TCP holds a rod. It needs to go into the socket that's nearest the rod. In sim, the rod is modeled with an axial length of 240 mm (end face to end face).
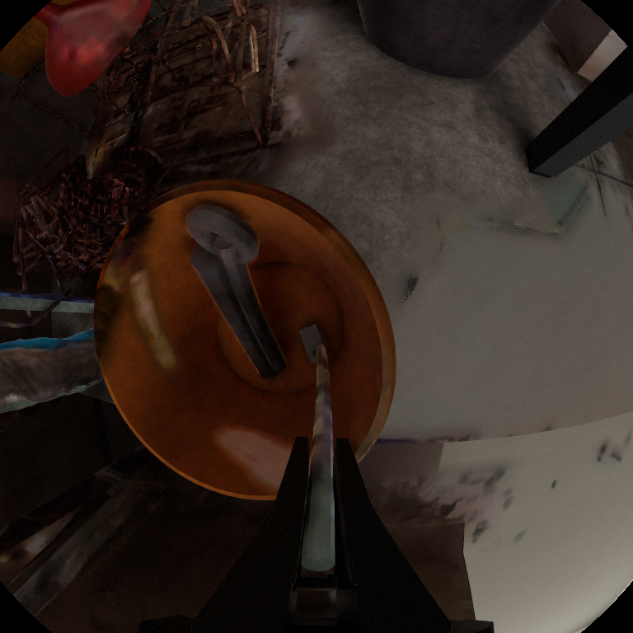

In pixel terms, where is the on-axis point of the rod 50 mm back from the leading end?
(320, 364)
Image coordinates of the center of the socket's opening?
(317, 352)
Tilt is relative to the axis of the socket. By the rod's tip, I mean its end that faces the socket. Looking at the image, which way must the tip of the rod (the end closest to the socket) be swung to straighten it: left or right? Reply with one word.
right
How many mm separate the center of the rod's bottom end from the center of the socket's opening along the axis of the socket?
Hard to tell when looking along the axis: about 0 to 20 mm. A look from the side would help.
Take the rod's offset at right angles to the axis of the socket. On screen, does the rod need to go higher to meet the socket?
No
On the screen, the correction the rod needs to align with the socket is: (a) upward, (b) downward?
(b) downward
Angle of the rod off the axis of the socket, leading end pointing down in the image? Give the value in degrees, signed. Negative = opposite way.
-7.2
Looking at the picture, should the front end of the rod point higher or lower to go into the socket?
lower
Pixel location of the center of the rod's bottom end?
(320, 348)
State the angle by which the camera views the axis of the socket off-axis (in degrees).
12.6°
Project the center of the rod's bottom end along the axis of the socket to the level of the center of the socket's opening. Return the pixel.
(321, 348)
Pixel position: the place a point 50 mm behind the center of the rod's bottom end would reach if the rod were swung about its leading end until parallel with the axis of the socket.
(313, 357)
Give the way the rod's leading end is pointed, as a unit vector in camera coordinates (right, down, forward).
[0.02, -0.17, 0.98]
